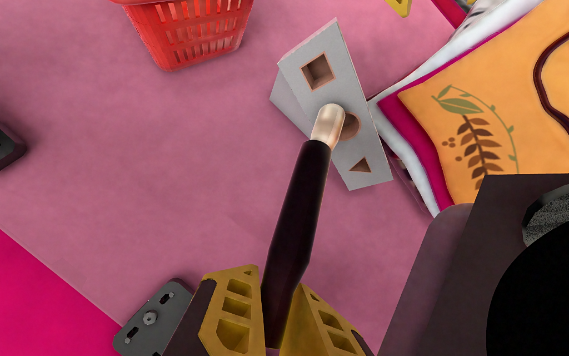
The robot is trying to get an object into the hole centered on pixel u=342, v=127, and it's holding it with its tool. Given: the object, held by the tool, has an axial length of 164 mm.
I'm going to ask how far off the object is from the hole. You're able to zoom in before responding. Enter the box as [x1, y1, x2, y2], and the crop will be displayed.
[220, 40, 400, 220]
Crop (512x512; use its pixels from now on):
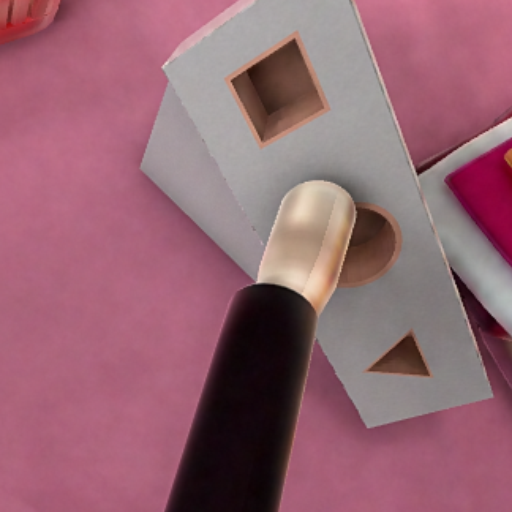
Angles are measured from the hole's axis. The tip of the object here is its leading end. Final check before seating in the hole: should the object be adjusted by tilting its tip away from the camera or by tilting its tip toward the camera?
It should be adjusted by tilting its tip 11° away from the camera.
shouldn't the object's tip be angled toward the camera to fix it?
no
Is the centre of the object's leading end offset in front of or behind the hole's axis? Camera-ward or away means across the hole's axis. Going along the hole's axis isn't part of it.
in front
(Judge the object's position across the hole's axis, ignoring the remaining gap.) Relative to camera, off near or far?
Near
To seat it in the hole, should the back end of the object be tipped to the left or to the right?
right
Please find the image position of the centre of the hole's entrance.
(349, 248)
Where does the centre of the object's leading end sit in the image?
(317, 210)
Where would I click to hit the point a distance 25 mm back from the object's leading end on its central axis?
(303, 265)
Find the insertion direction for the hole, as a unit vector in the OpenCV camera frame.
[0.18, -0.69, 0.70]
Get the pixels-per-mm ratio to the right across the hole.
3.1
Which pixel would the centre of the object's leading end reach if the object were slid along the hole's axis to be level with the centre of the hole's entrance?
(317, 203)
